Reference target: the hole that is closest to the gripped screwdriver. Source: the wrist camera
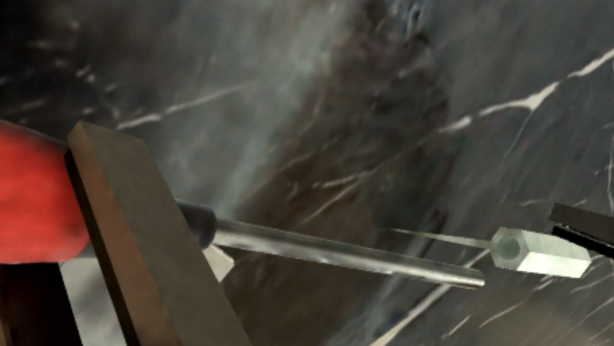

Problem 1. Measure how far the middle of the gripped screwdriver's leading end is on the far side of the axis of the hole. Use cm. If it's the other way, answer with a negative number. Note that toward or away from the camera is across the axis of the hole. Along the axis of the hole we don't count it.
0.22
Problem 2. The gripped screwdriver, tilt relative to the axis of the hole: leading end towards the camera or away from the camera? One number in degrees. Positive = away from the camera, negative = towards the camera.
-2.6
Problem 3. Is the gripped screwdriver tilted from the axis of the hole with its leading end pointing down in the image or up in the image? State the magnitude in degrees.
2.7 degrees down
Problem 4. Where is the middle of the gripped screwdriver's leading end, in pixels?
[477, 279]
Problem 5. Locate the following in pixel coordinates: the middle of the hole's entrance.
[508, 248]
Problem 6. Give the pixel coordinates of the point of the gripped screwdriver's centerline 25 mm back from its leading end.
[423, 269]
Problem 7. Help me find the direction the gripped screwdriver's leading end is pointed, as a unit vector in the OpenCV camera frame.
[0.74, 0.24, 0.63]
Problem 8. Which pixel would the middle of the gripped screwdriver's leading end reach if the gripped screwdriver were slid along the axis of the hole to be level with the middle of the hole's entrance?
[498, 281]
